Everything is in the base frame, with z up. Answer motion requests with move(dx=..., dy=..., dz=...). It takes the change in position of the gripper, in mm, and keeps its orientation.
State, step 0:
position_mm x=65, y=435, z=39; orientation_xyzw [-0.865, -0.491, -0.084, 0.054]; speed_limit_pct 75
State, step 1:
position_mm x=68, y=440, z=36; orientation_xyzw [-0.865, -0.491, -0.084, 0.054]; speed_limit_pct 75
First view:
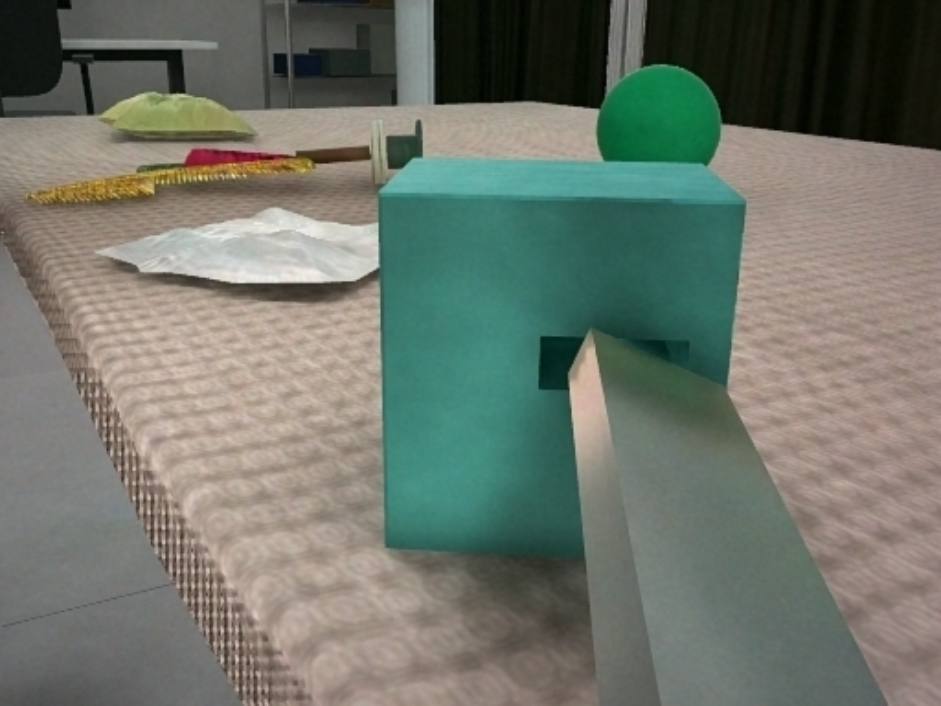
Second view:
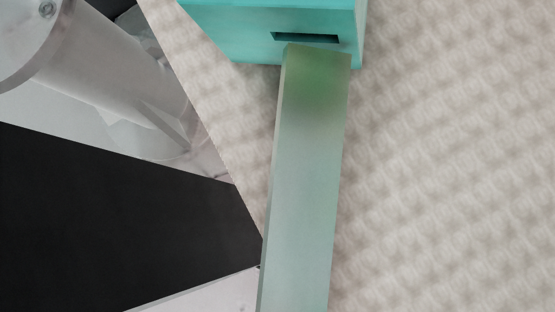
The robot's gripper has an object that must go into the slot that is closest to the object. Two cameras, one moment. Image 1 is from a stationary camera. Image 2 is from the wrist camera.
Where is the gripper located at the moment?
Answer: x=68, y=440, z=36
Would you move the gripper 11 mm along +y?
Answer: move(dx=0, dy=11, dz=0)
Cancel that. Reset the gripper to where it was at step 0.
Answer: move(dx=-3, dy=-5, dz=3)
